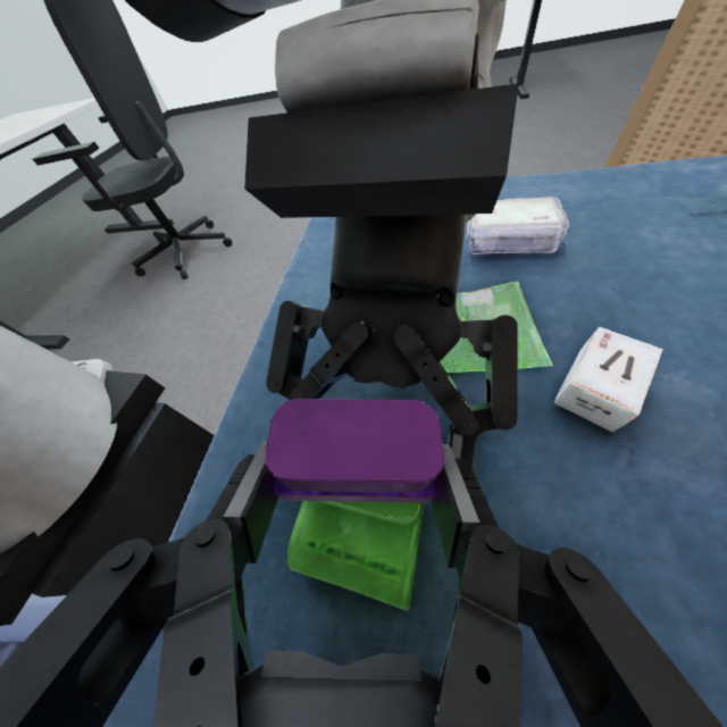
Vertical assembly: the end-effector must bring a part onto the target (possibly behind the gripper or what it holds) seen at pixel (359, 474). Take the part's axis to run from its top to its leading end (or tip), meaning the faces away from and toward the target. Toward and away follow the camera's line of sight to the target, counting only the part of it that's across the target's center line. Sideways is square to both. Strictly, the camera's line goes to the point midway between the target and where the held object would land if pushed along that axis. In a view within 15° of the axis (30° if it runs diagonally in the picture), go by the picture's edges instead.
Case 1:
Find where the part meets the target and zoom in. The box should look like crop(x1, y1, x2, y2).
crop(220, 350, 490, 620)
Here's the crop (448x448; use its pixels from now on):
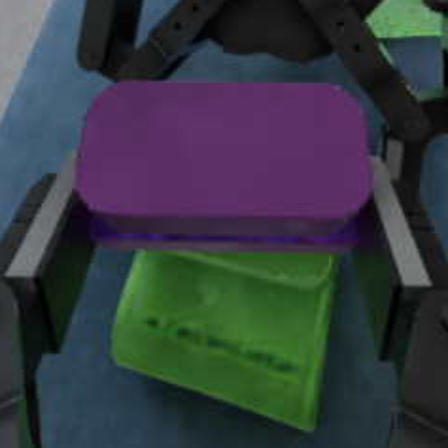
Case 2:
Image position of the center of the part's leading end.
[226, 190]
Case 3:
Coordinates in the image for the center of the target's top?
[232, 206]
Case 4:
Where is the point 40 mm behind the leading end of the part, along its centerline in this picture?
[223, 147]
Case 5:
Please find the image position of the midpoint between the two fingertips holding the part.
[225, 184]
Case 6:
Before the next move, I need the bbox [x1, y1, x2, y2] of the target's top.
[132, 146, 339, 279]
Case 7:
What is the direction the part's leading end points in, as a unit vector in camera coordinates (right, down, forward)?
[0.00, 0.53, 0.85]
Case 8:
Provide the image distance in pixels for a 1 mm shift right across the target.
3.5
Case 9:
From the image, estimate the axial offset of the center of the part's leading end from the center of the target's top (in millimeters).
7 mm
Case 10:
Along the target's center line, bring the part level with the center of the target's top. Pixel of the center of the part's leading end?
[230, 197]
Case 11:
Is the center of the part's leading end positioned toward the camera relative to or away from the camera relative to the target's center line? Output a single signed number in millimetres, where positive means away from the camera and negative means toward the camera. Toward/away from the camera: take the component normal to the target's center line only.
2
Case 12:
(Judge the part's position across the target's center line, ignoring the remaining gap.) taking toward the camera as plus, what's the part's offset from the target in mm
-2 mm
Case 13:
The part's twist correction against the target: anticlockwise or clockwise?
The twist correction is clockwise.
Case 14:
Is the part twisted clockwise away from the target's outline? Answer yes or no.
No
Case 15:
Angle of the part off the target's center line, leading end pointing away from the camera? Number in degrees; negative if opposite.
7
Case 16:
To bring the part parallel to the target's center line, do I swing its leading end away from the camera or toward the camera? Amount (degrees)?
toward, 7 degrees
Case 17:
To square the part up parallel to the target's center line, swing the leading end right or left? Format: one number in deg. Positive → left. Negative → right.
-5
